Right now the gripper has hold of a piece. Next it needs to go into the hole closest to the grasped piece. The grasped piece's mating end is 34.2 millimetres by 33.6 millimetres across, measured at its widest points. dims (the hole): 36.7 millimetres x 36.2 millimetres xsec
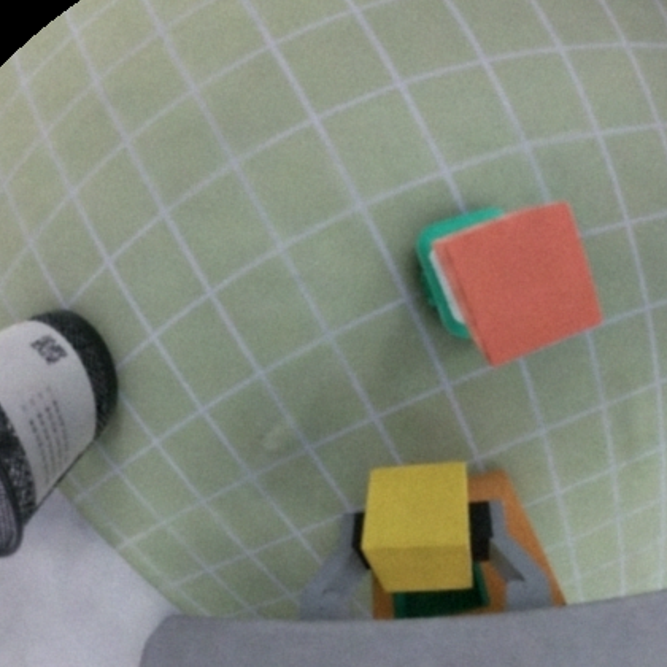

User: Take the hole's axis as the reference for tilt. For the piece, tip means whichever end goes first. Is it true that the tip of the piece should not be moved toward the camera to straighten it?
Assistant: No

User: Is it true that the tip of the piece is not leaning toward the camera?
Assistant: Yes

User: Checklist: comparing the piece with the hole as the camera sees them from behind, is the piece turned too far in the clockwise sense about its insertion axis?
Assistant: Yes

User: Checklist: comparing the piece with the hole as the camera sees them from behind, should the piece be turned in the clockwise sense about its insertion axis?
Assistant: No

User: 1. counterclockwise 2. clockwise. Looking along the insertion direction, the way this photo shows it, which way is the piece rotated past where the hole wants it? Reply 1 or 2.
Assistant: 2
